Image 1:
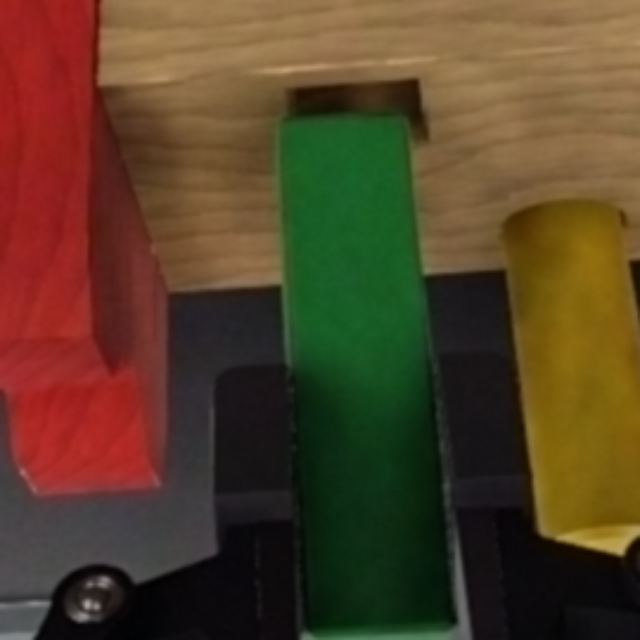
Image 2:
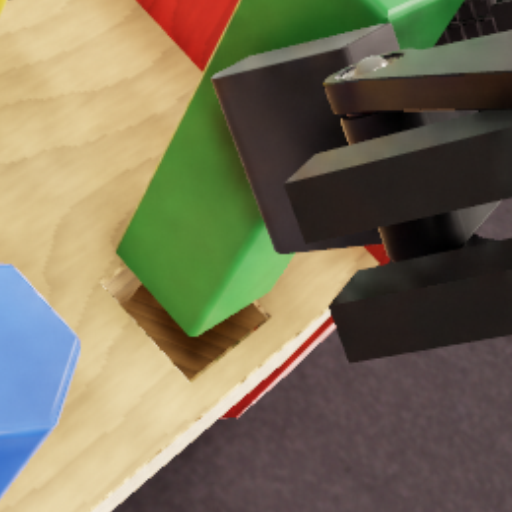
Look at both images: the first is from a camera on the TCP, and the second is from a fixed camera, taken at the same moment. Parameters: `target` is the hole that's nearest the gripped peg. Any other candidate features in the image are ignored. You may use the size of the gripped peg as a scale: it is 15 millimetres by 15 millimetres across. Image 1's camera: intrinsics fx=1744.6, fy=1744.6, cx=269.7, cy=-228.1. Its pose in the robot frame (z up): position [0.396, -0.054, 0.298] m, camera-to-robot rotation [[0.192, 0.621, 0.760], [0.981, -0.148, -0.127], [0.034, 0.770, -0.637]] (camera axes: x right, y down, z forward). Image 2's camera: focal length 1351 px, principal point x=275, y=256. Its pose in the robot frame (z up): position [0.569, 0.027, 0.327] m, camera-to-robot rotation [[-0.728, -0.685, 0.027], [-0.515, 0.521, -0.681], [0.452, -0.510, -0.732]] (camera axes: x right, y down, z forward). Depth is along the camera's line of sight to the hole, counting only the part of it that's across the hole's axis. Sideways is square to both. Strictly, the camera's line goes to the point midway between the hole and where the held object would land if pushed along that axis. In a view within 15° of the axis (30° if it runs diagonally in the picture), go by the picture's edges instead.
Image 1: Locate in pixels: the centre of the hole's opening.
x=358, y=117
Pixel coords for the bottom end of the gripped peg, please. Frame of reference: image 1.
x=339, y=136
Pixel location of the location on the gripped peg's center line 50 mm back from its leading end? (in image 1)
x=375, y=602
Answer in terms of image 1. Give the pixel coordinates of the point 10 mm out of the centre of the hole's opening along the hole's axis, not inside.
x=364, y=196
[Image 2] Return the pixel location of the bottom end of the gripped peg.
x=192, y=273
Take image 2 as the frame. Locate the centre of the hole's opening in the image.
x=187, y=299
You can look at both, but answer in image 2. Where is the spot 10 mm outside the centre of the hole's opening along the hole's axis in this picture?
x=222, y=258
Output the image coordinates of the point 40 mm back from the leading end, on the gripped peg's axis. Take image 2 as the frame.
x=323, y=46
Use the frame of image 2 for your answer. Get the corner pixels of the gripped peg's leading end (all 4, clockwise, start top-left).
x=108, y=252, x=195, y=207, x=272, y=292, x=188, y=344
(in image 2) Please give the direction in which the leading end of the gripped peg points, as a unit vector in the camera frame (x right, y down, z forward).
[-0.38, 0.58, 0.72]
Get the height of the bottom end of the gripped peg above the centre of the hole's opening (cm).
0.1 cm
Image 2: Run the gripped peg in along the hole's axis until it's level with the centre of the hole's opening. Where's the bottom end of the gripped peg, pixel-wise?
x=188, y=277
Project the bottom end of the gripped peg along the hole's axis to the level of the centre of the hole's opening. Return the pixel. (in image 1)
x=339, y=127
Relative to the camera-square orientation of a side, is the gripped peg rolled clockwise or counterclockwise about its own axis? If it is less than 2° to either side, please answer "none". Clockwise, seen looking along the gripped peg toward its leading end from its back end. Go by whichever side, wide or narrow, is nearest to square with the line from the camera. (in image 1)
Clockwise
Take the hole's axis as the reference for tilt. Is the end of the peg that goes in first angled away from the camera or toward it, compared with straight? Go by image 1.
toward
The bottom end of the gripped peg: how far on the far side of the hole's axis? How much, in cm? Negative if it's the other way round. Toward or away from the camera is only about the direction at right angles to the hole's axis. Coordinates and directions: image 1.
+0.2
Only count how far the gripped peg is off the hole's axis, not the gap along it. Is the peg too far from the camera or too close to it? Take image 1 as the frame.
Too far from the camera, by 2 mm.
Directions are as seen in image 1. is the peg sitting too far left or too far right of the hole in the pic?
too far left
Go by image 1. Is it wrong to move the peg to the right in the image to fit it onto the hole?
No
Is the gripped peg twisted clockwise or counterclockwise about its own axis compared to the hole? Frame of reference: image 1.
Clockwise
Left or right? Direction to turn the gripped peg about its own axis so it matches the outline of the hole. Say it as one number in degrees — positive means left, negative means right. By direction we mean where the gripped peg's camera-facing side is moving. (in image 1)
+5.4
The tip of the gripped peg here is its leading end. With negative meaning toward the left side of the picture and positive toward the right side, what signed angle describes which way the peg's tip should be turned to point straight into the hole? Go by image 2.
-5.9°
